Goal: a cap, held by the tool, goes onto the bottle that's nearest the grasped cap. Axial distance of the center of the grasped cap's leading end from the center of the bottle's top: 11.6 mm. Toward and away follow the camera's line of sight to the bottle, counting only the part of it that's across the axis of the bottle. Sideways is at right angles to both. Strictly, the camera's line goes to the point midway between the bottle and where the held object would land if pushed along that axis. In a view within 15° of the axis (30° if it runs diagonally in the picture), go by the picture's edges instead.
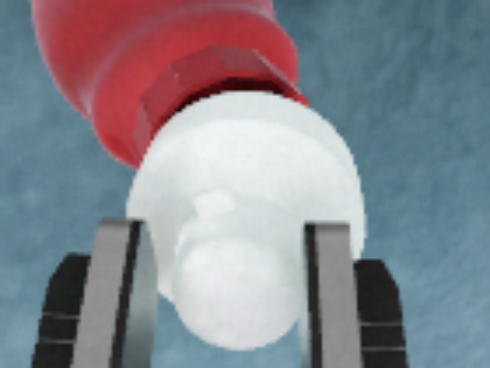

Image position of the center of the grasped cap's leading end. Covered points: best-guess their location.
(248, 194)
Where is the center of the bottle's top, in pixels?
(233, 152)
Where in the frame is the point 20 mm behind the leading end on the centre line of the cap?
(242, 249)
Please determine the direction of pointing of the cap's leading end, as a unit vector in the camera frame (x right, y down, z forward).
[0.02, -0.38, 0.92]
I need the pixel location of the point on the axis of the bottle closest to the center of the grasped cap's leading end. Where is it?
(251, 183)
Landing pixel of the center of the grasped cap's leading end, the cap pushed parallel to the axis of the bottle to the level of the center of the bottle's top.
(230, 163)
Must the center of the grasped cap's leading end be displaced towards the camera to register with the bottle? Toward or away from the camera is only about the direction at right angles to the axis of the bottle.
yes
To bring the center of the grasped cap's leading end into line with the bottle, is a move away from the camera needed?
no
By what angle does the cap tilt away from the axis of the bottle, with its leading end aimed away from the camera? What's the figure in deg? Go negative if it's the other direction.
16.5
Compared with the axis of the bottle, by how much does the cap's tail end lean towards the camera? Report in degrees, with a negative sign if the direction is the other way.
16.5
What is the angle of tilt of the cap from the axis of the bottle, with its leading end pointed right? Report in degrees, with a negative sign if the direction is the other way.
15.9
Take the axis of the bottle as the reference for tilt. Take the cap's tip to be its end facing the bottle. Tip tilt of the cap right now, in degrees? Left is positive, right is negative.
-15.9°
